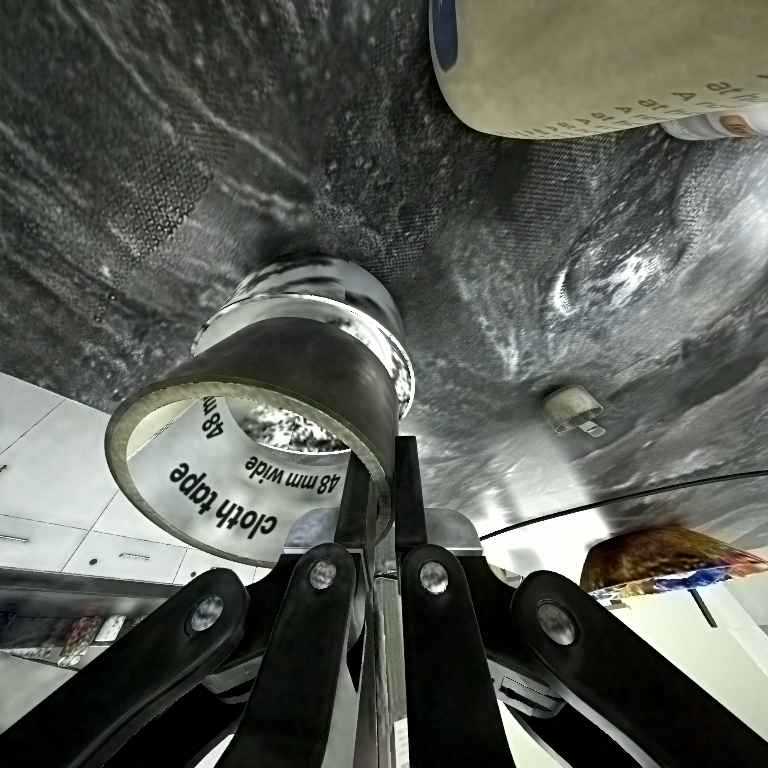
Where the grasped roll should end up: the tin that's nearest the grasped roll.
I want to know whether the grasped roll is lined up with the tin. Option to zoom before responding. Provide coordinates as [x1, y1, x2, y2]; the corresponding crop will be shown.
[0, 90, 470, 560]
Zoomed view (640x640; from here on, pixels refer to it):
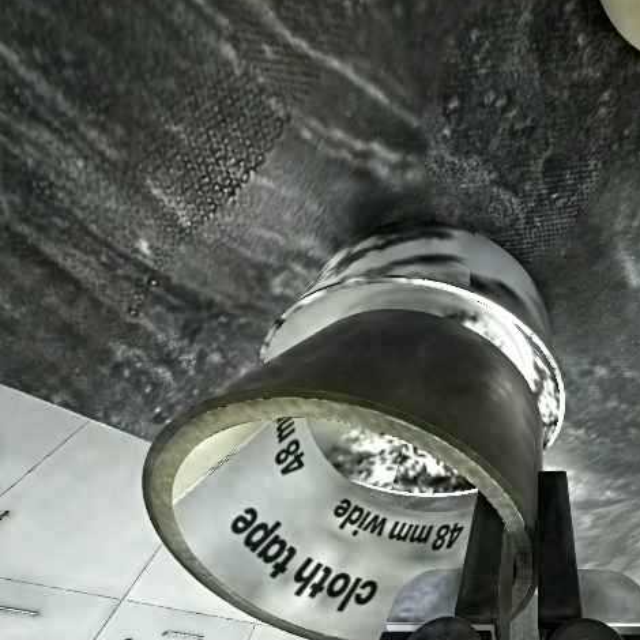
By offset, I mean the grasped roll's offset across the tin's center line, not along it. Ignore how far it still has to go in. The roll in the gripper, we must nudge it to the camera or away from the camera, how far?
Away from the camera, 11.6 mm.
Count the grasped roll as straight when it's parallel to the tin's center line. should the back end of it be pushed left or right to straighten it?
right
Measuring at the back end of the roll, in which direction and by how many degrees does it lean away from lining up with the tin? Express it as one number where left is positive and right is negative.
+10.5°
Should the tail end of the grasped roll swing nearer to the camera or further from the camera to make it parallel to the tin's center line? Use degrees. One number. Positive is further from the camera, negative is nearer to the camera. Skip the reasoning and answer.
+10.2
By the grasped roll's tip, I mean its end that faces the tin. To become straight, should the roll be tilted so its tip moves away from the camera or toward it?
It should be tilted so its tip moves toward the camera.
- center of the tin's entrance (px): [422, 416]
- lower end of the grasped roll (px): [417, 433]
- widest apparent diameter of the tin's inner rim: 298 px
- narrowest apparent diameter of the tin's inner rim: 205 px
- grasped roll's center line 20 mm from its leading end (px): [397, 471]
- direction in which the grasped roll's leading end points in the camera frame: [0.05, -0.49, 0.87]
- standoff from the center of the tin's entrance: 19.5 mm
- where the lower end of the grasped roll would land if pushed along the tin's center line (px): [425, 396]
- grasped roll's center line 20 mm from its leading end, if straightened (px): [408, 481]
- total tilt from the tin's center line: 14.5 degrees
